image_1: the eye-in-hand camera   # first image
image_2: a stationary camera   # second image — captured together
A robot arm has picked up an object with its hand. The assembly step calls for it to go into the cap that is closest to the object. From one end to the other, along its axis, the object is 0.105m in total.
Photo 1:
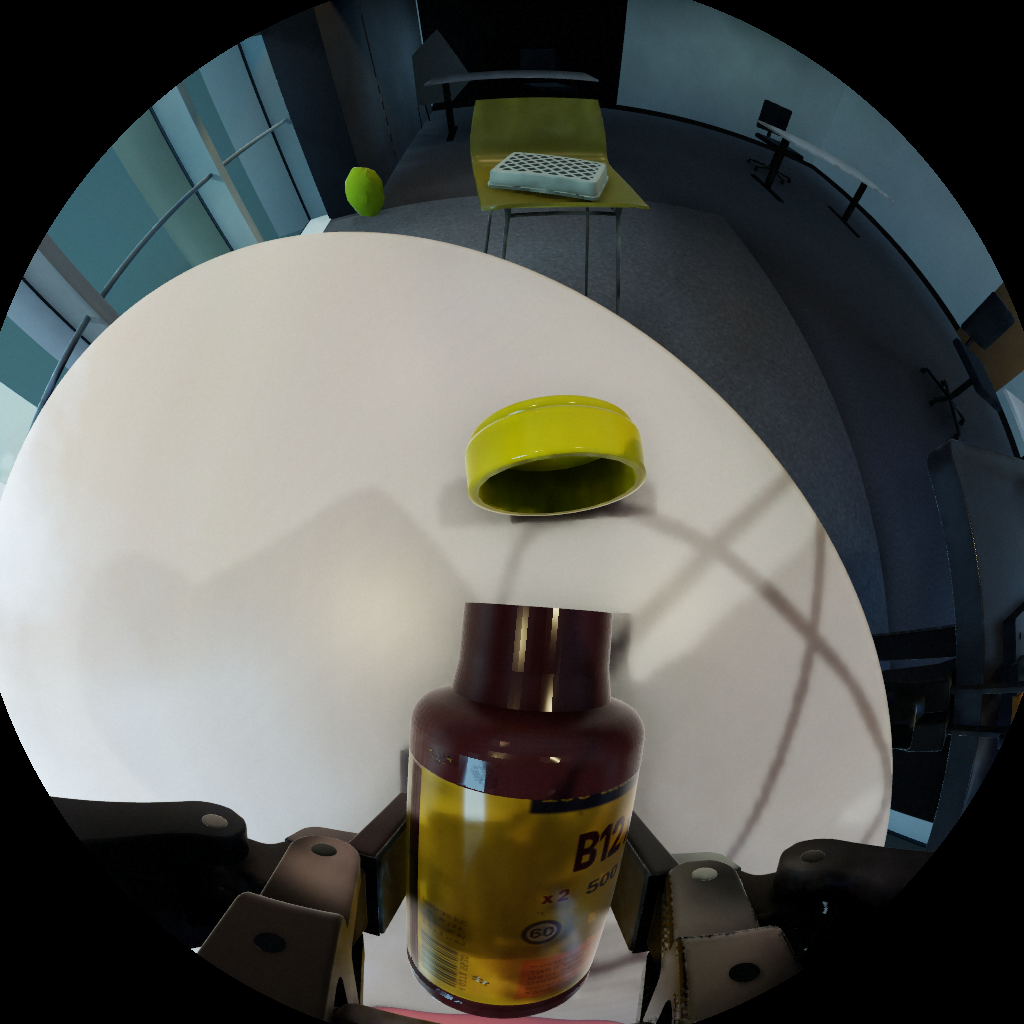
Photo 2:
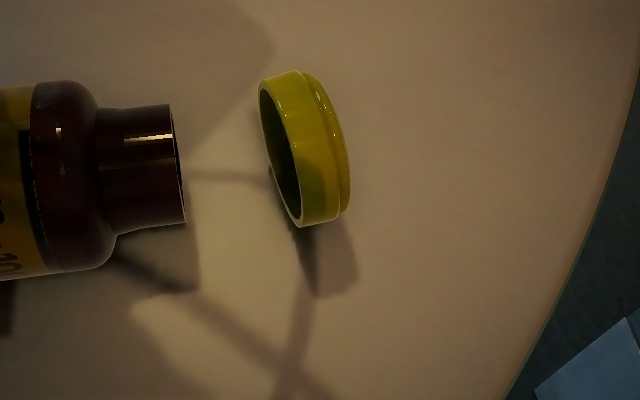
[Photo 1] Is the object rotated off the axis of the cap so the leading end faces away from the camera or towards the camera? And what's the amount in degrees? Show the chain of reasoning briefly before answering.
If it were straight, the object would be seen about 89° from end-on
It's seen about 88° from end-on
Its tail end leans 89 - 88 = 1° towards the camera, so its leading end points away from the camera
=> 1 degree away

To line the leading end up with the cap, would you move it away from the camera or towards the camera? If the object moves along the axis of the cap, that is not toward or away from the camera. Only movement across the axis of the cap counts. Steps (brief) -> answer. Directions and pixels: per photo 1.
Photo 1: leading end at (538, 610), cap at (558, 490)
Photo 2: leading end at (177, 163), cap at (279, 154)
Let g be the gap along the axis, d the offset away from photo 1's camera, and s the offset to the right in photo 1
s ≈ -6.7 mm
In photo 1 it looks 24.5 mm out along the axis: 0.94 g + 0.33 d + 0.01 s = 24.5
In photo 2 it looks -4.8 mm across the axis (down is positive): 0.56 d + 0.83 s = -4.8
Solving: g = 25.7 mm, d = 1.4 mm
=> Towards

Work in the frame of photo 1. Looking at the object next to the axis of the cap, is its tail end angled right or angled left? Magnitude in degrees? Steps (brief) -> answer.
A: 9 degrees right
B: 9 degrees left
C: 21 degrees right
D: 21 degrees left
Leading end at (538, 610)
50 mm back along its center line: (517, 822)
If it were straight, that would be at (553, 821)
The difference has a component of 35.6 px left
At about 4.52 px/mm, that's 35.6 / 4.52 = 7.9 mm
Its tail end leans asin(7.9 / 50) = 9° that way, so its leading end points right
=> B

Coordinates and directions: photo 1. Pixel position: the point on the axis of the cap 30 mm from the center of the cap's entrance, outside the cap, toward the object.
(572, 627)

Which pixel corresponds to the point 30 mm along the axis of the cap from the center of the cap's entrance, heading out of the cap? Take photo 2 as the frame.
(166, 185)

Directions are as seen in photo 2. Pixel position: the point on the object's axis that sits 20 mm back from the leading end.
(99, 172)

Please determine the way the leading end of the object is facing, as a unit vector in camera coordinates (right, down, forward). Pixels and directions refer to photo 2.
[0.98, -0.13, 0.13]

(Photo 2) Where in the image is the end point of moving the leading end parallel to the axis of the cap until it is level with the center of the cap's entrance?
(271, 138)

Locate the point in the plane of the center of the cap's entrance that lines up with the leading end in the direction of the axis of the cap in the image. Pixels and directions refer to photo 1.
(528, 495)
